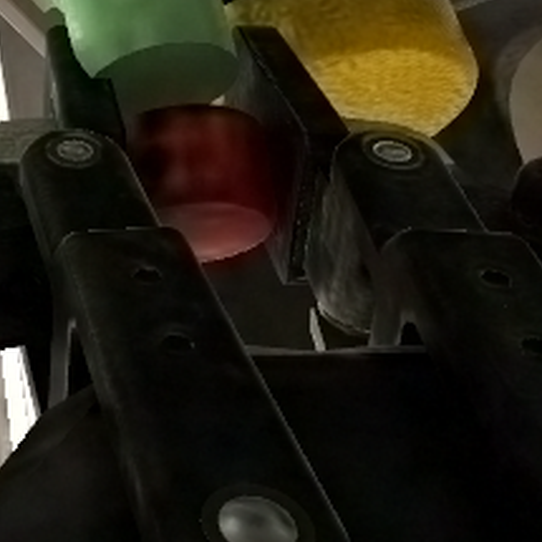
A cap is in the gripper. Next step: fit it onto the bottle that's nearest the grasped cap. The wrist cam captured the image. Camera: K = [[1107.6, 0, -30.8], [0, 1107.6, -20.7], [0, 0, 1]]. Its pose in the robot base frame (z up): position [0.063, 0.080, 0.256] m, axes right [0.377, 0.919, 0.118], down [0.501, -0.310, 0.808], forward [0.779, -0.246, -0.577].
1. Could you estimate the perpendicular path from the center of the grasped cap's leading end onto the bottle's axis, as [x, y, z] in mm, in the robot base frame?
[-6.9, 0.9, 0.0]
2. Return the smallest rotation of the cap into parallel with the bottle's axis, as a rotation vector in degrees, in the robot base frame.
[-5, 2, 0]
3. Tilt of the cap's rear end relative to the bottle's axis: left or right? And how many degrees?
Left, 5°
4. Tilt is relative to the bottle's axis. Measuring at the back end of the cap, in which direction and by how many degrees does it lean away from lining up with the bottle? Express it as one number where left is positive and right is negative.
+5°
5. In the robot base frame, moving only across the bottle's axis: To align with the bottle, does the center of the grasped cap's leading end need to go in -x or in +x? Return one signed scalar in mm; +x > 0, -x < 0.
-6.9
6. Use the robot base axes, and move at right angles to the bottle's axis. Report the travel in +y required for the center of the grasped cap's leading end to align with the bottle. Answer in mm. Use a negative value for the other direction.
0.9
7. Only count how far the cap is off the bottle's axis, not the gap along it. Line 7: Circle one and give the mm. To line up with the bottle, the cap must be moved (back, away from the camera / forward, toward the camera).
Forward, toward the camera, 7.0 mm
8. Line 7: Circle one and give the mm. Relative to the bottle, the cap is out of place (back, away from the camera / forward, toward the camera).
Back, away from the camera, 7.0 mm
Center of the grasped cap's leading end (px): (176, 144)
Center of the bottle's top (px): (161, 85)
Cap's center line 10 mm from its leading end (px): (186, 211)
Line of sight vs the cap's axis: 64°
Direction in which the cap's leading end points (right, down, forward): [-0.03, -0.82, 0.58]
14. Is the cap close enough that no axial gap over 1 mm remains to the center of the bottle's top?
No
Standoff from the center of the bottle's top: 5.7 mm
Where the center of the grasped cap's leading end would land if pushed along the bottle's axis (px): (167, 107)
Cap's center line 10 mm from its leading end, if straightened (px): (193, 210)
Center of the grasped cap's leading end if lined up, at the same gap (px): (171, 122)
